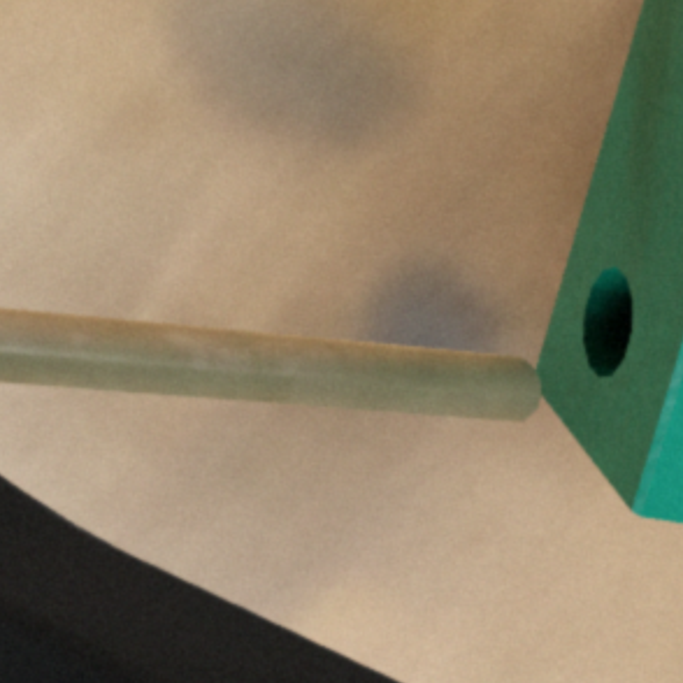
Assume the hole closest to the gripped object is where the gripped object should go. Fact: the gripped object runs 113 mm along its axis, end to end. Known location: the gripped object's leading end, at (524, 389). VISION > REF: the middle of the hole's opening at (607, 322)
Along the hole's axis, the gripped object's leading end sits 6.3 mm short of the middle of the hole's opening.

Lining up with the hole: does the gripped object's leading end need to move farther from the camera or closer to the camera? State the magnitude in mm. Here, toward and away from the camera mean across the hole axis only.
Farther, 2.5 mm

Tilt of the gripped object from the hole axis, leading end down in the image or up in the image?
Up

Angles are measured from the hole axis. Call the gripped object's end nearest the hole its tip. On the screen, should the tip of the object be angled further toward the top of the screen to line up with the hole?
No

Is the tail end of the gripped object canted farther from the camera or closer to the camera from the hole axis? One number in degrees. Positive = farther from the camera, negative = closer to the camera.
-17.1

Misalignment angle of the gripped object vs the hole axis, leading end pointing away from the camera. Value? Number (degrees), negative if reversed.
+17.1
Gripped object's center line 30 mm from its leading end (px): (119, 355)
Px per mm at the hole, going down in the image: 15.6
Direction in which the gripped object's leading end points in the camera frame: [0.85, 0.20, 0.49]
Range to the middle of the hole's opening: 15.6 cm
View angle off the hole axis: 64.2 degrees
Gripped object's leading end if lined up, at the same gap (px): (518, 305)
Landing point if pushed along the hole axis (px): (614, 405)
